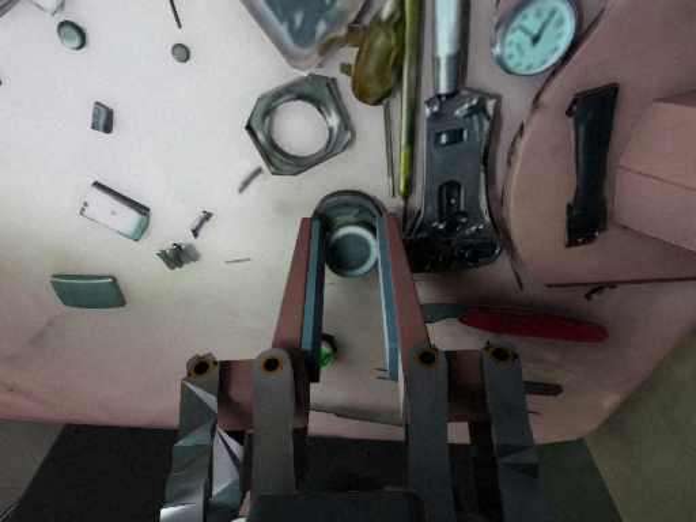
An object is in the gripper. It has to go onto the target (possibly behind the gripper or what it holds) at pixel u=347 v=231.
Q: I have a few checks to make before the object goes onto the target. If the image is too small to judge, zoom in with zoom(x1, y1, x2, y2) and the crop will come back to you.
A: zoom(260, 160, 410, 310)
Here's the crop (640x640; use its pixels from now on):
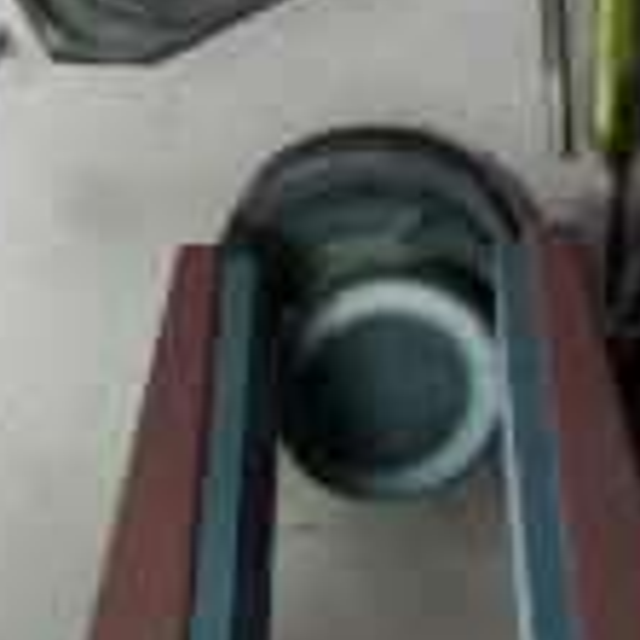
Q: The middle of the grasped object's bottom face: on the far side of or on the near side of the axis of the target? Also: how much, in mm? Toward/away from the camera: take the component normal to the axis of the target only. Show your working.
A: Leading end at (388, 382), target at (372, 302)
Gap along the axis ≈ 6.7 mm
Pushed straight on, it lands at (389, 342)
Its miss has a component of 39.3 px to the far side
Scale that way ≈ 8.2 px/mm
Offset = 39.3 / 8.2 = 4.8 mm
Answer: Far side, 4.8 mm
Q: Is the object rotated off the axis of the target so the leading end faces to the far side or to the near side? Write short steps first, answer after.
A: Leading end at (388, 382)
10 mm back along its center line: (387, 410)
If it were straight, that would be at (388, 447)
The difference has a component of 31.5 px to the near side
At about 8.42 px/mm, that's 31.5 / 8.42 = 3.7 mm
Its tail end leans asin(3.7 / 10) = 22° that way, so its leading end points to the far side
Answer: Far side
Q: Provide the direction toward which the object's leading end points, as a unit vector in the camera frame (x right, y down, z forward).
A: [0.02, -0.29, 0.96]
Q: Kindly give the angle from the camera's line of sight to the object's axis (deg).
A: 15°
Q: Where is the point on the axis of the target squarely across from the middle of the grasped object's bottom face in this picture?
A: (371, 342)
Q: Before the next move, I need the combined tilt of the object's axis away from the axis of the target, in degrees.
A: 22°
